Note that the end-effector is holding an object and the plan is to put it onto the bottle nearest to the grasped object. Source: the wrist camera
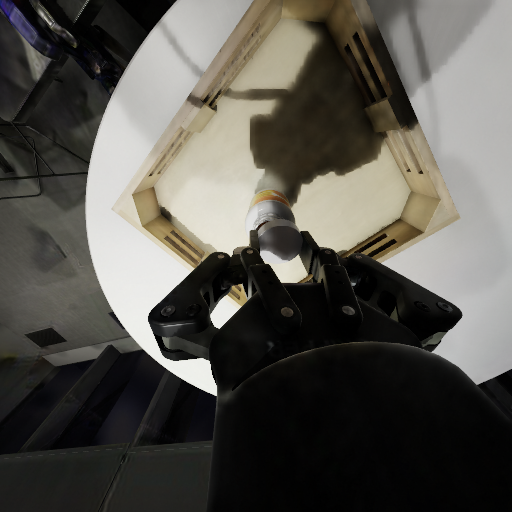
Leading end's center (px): (277, 239)
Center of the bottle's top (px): (270, 236)
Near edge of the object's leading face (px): (277, 219)
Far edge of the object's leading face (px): (278, 256)
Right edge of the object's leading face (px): (300, 236)
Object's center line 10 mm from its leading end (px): (279, 245)
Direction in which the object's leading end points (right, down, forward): [-0.04, -0.62, 0.78]
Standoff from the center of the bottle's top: 16.6 mm
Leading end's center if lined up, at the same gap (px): (270, 243)
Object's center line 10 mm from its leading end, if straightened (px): (278, 244)
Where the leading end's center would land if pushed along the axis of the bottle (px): (277, 232)

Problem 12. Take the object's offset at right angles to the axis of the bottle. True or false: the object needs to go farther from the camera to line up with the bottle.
True

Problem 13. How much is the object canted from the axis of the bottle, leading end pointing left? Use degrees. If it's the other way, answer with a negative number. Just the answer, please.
4.3

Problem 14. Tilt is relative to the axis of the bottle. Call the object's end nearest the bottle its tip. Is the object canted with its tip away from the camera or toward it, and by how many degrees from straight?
Tip toward the camera, 9.0°
